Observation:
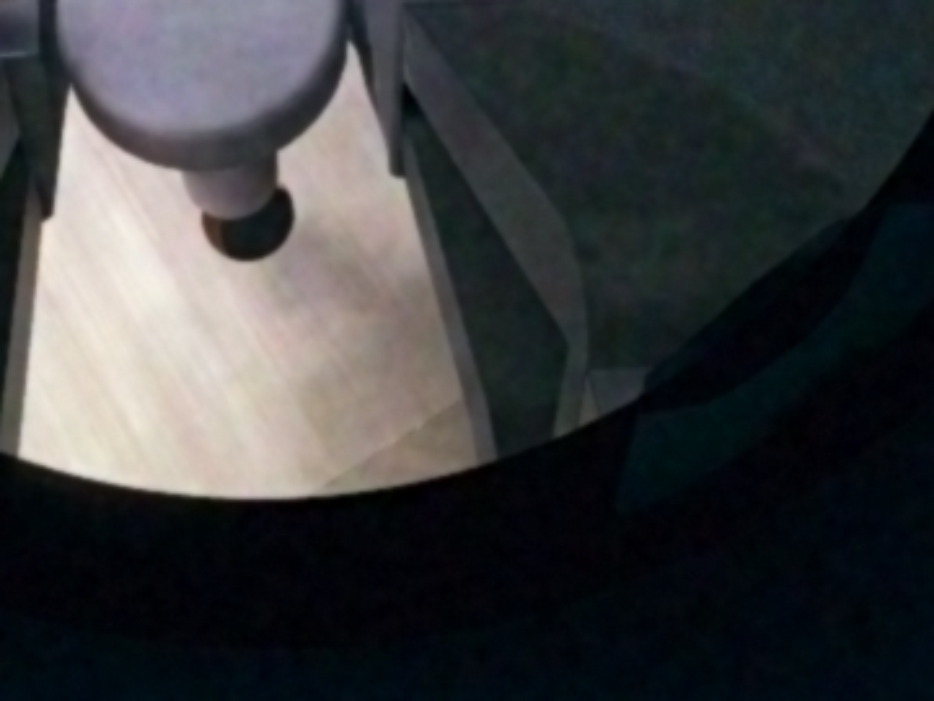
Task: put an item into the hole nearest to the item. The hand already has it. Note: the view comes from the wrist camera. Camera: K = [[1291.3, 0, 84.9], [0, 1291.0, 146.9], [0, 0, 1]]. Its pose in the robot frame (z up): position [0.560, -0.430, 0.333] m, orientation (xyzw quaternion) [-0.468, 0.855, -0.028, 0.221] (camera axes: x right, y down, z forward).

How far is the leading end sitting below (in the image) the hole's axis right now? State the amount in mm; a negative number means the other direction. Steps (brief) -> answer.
Leading end at (230, 175), hole at (247, 214)
Gap along the axis ≈ 19.1 mm
Pushed straight in, it lands at (259, 202)
Its miss has a component of 11.5 px toward the top of the picture
Scale that way ≈ 5.88 px/mm
Offset = 11.5 / 5.88 = 2.0 mm
=> -2.0
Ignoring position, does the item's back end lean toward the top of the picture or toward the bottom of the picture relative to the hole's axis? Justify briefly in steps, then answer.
Leading end at (230, 175)
50 mm back along its center line: (201, 22)
If it were straight, that would be at (124, 75)
The difference has a component of 47.0 px toward the top of the picture
At about 8.02 px/mm, that's 47.0 / 8.02 = 5.9 mm
Its back end leans asin(5.9 / 50) = 7° that way, so its leading end points toward the bottom of the picture
=> Up
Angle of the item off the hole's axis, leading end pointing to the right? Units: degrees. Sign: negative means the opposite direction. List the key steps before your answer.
Leading end at (230, 175)
50 mm back along its center line: (201, 22)
If it were straight, that would be at (124, 75)
The difference has a component of 75.4 px to the right
At about 8.21 px/mm, that's 75.4 / 8.21 = 9.2 mm
Its back end leans asin(9.2 / 50) = 11° that way, so its leading end points to the left
=> -11
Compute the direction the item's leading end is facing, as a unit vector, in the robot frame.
[-0.01, 0.22, -0.98]
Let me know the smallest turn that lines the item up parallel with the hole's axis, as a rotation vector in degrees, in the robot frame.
[-13, -1, 0]
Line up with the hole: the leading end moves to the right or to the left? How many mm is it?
2.1 mm left
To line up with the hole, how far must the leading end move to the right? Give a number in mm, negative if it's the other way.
-2.1
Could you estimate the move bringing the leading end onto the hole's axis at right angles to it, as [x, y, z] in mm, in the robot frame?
[-0.7, 2.8, 0.0]
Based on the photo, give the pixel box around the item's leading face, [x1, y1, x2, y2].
[183, 131, 278, 219]
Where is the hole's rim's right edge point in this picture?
(294, 211)
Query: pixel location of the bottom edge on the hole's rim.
(249, 261)
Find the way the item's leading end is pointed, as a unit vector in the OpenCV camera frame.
[0.17, 0.38, 0.91]
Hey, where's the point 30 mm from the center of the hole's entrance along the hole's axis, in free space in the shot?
(198, 172)
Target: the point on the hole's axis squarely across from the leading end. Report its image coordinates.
(217, 188)
